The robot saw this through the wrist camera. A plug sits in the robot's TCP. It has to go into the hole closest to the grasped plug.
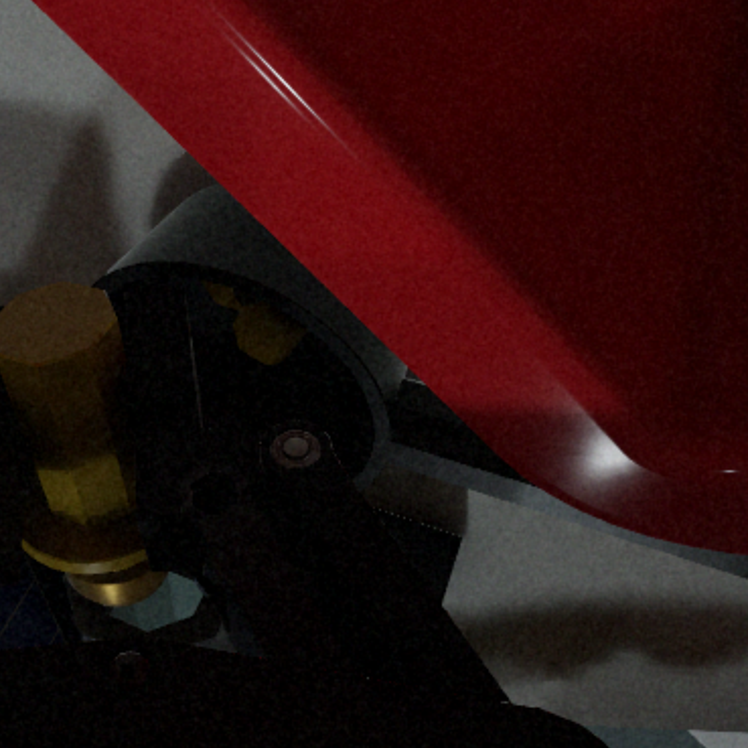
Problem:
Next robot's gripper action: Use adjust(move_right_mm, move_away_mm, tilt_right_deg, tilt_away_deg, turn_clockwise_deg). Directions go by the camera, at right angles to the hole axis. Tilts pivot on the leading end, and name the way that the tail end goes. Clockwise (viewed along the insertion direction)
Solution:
adjust(4.4, 0.4, 1, -6, 0)
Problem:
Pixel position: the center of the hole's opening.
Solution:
[151, 570]
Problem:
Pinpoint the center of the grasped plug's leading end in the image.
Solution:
[123, 568]
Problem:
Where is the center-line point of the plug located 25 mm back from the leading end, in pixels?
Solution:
[94, 468]
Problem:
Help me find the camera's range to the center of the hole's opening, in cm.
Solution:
13.9 cm
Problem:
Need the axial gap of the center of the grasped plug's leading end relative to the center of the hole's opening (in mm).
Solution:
4
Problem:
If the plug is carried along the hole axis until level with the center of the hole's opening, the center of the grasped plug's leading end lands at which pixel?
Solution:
[126, 579]
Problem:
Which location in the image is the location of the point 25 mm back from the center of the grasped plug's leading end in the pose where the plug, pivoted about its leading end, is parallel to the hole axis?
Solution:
[99, 482]
